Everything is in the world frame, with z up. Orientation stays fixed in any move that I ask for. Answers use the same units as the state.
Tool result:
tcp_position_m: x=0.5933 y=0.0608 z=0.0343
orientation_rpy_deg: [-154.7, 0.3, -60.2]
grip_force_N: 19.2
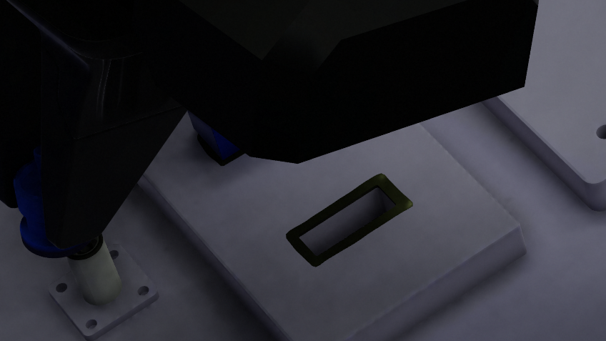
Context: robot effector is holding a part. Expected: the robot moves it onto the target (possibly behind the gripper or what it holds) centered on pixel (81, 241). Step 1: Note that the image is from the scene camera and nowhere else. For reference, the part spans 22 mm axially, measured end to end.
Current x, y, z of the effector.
x=0.5933 y=0.0608 z=0.0343
